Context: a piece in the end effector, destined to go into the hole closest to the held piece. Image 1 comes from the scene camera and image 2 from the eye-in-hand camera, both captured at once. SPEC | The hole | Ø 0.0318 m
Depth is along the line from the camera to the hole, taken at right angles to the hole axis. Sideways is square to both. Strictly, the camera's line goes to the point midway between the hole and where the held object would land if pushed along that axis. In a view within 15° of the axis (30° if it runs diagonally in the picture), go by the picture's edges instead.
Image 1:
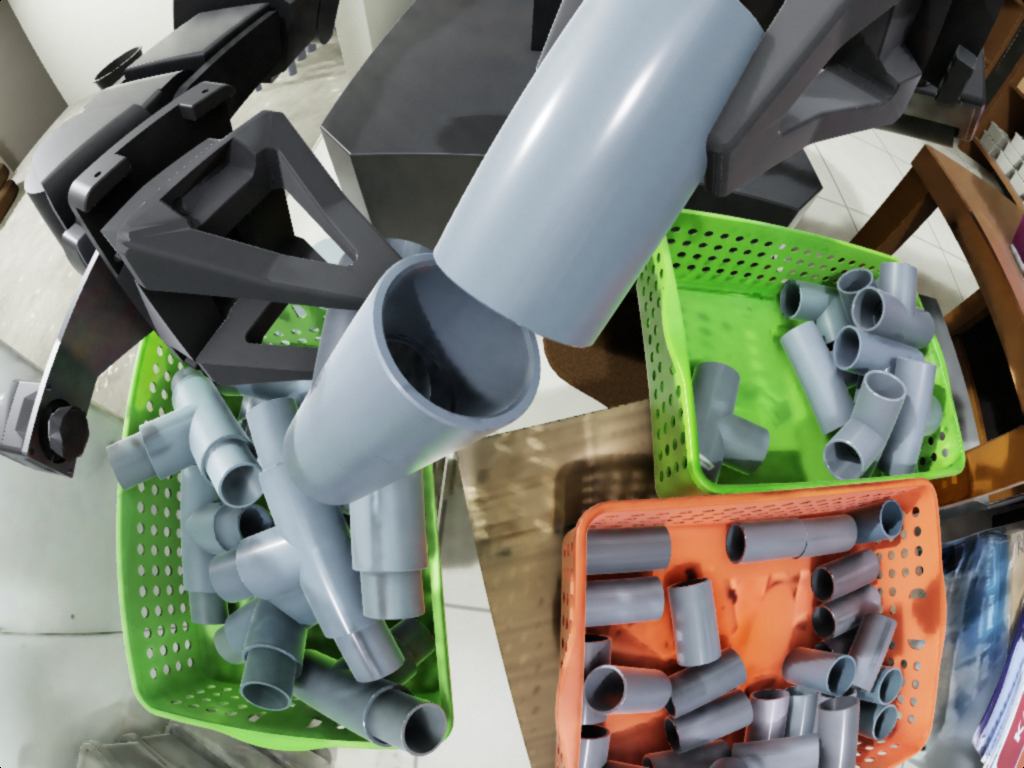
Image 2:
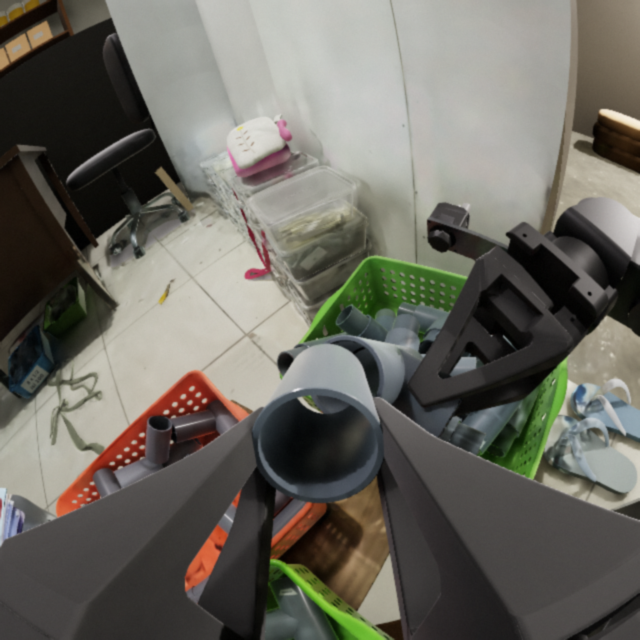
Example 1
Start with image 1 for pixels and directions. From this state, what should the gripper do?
Tilt the piece's rear end 19° down in the image and 24° closer to the camera, pivoting on its leading end. Move the piece 1 mm closer to the camera. Then slide it straight in.
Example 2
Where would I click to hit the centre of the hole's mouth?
[464, 333]
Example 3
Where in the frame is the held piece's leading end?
[515, 293]
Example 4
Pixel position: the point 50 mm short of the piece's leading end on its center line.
[670, 45]
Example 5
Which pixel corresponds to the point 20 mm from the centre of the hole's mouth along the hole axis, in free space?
[530, 277]
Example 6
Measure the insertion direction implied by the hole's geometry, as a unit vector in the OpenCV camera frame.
[-0.60, 0.37, 0.71]
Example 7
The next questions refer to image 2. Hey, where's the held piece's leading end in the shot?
[326, 382]
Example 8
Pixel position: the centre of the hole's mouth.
[343, 378]
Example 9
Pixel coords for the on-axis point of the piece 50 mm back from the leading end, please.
[318, 439]
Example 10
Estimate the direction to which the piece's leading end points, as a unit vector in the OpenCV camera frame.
[0.06, -0.09, 0.99]
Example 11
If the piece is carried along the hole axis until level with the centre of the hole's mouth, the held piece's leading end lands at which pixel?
[343, 380]
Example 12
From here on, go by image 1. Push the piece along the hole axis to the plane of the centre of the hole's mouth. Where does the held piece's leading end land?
[468, 333]
